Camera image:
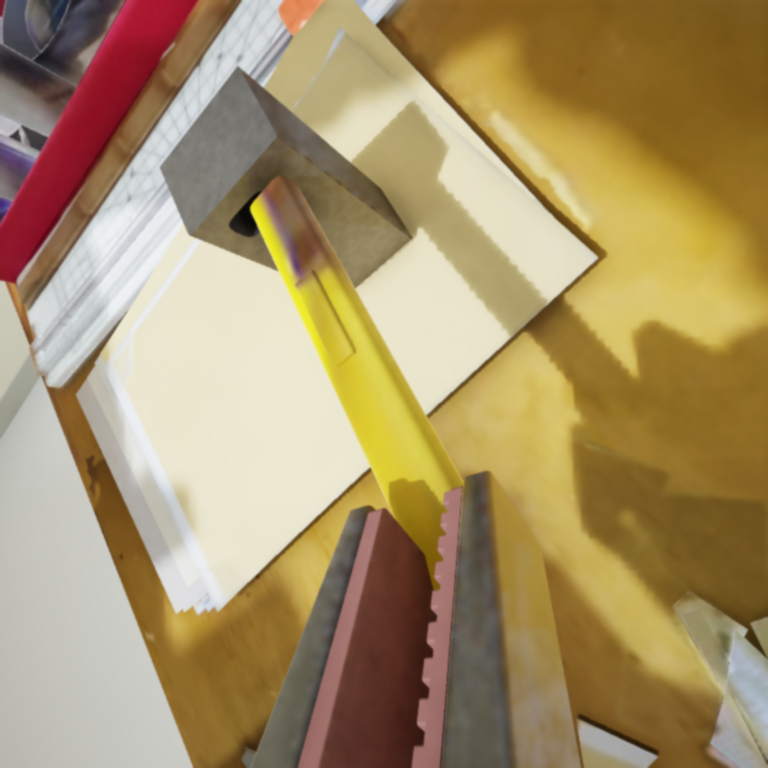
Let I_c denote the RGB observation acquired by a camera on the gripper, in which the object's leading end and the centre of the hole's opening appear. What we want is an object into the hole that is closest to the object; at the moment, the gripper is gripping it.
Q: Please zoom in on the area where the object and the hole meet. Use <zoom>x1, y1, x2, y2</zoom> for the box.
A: <zoom>160, 90, 400, 330</zoom>
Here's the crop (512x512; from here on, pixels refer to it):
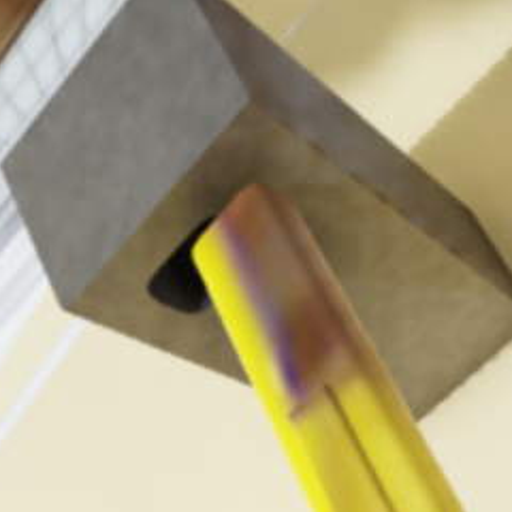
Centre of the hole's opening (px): (205,266)
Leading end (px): (239,224)
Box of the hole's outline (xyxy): [137, 207, 272, 319]
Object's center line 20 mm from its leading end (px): (292,327)
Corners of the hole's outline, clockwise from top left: (214,207), (272,241), (197,319), (137,292)
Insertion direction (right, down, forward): [-0.45, -0.83, 0.33]
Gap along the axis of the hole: 1.2 mm
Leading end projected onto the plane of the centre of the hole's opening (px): (236,217)

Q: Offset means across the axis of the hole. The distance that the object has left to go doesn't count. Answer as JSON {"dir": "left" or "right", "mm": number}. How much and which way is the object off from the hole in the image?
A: {"dir": "right", "mm": 6.5}

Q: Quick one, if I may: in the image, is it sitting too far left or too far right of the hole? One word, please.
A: right

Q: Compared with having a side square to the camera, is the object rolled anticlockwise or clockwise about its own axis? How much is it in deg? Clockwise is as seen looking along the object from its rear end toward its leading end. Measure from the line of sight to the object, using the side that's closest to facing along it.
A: 25° anticlockwise

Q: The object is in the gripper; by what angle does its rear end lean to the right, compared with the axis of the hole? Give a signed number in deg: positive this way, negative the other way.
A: -1

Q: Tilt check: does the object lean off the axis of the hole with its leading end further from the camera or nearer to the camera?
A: Further

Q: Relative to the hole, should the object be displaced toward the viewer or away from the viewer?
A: Away from the viewer
